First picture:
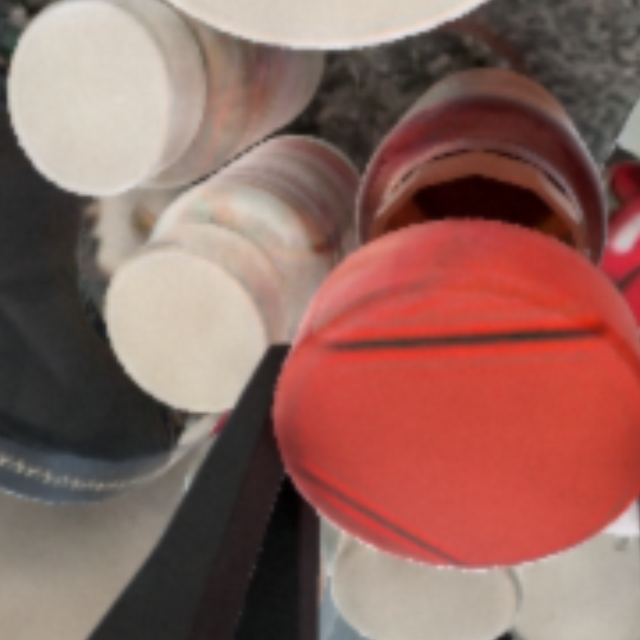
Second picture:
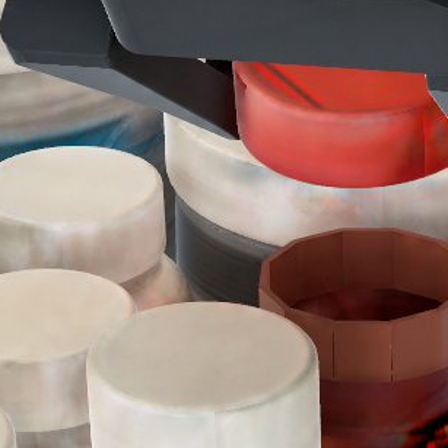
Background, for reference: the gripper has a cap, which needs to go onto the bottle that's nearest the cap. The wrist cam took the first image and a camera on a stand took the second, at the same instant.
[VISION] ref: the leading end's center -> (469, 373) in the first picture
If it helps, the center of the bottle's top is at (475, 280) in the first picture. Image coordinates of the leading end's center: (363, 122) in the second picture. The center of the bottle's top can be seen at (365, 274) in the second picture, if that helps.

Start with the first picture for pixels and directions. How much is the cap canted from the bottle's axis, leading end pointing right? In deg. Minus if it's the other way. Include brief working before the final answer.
Leading end at (469, 373)
10 mm back along its center line: (467, 421)
If it were straight, that would be at (466, 413)
The difference has a component of 1.6 px right
At about 8.09 px/mm, that's 1.6 / 8.09 = 0.2 mm
Its rear end leans asin(0.2 / 10) = 1° that way, so its leading end points left
Final answer: -1
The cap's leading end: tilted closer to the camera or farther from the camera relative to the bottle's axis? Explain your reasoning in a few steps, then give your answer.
Leading end at (469, 373)
10 mm back along its center line: (467, 421)
If it were straight, that would be at (466, 413)
The difference has a component of 9.1 px farther from the camera
At about 6.71 px/mm, that's 9.1 / 6.71 = 1.4 mm
Its rear end leans asin(1.4 / 10) = 8° that way, so its leading end points closer to the camera
Final answer: closer
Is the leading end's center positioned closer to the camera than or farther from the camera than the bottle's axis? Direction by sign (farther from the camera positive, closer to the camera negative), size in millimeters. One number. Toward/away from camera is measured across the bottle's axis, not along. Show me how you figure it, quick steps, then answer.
The first picture: leading end at (469, 373), bottle at (475, 280)
The second picture: leading end at (363, 122), bottle at (365, 274)
Let g be the gap along the axis, d the offset away from the first picture's camera, and s the offset to the right in the first picture
s ≈ 0.4 mm
In the first picture it looks 12.7 mm out along the axis: 0.38 g + 0.93 d = 12.7
In the second picture it looks 28.3 mm out along the axis: 0.89 g - 0.43 d - 0.17 s = 28.3
Solving: g = 32.1 mm, d = 0.5 mm
Final answer: 0.5
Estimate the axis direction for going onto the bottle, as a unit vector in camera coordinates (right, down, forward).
[0.02, -0.35, 0.94]
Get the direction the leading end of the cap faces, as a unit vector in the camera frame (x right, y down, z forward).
[0.02, -0.47, 0.88]
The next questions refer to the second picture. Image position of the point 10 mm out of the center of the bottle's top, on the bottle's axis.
(364, 227)
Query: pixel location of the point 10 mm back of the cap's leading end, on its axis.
(361, 76)
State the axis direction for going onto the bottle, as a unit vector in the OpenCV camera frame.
[0.08, 0.90, 0.43]
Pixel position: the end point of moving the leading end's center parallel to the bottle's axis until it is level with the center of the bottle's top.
(366, 275)
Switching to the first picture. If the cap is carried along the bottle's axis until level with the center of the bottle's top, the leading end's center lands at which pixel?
(477, 282)
